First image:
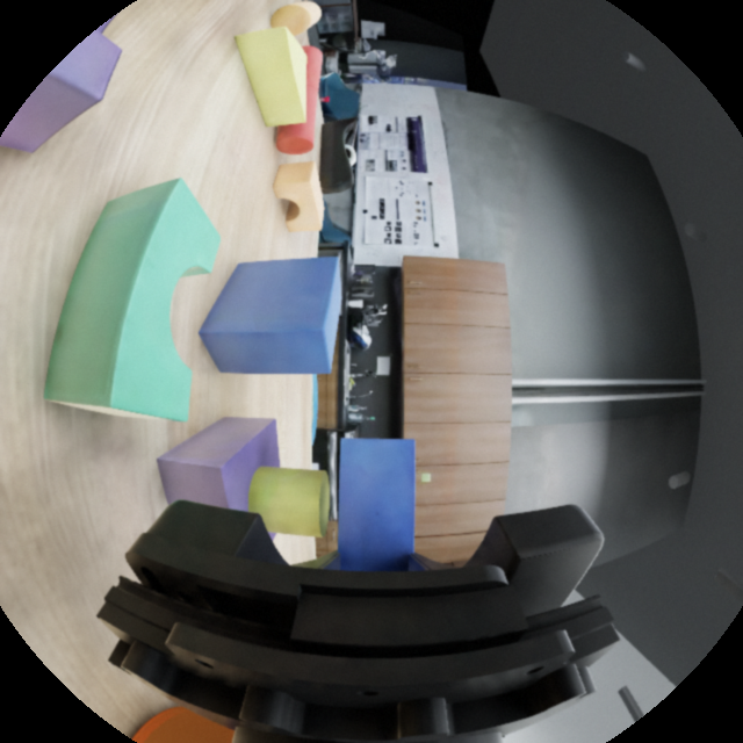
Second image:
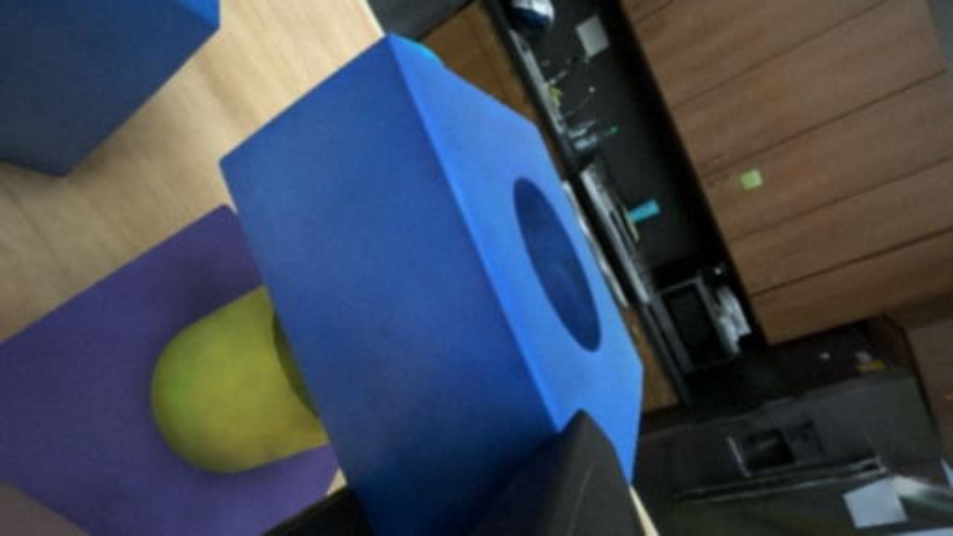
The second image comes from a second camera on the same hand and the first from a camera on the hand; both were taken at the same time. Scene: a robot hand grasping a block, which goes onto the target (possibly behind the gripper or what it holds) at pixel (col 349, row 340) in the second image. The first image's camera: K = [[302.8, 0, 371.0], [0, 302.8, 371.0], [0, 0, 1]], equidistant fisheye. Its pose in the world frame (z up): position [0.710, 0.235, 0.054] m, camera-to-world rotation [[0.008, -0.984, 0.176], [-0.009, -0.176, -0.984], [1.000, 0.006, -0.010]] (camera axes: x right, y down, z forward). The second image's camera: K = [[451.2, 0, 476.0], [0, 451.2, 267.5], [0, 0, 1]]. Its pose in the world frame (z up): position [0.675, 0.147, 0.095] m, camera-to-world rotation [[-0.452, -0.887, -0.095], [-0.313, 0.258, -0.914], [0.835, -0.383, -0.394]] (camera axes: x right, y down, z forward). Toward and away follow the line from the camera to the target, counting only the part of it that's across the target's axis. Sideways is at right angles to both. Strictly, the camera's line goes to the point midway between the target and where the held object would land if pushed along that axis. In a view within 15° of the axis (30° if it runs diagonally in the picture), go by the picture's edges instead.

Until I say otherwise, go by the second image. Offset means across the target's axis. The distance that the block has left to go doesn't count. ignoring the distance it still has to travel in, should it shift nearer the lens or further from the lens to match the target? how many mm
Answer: nearer the lens, 14 mm
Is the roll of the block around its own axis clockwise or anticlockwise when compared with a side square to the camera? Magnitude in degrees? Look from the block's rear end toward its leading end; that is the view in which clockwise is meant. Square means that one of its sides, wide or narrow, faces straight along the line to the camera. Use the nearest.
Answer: Anticlockwise, 1°
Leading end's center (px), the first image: [345, 505]
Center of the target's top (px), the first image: [325, 503]
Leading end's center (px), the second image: [420, 319]
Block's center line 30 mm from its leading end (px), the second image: [534, 272]
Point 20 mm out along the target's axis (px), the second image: [422, 307]
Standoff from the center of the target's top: 10 mm
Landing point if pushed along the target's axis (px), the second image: [388, 333]
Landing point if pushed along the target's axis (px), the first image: [328, 505]
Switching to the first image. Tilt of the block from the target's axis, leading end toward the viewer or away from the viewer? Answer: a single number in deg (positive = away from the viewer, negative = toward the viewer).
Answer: 0
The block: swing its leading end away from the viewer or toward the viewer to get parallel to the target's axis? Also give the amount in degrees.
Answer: 0°
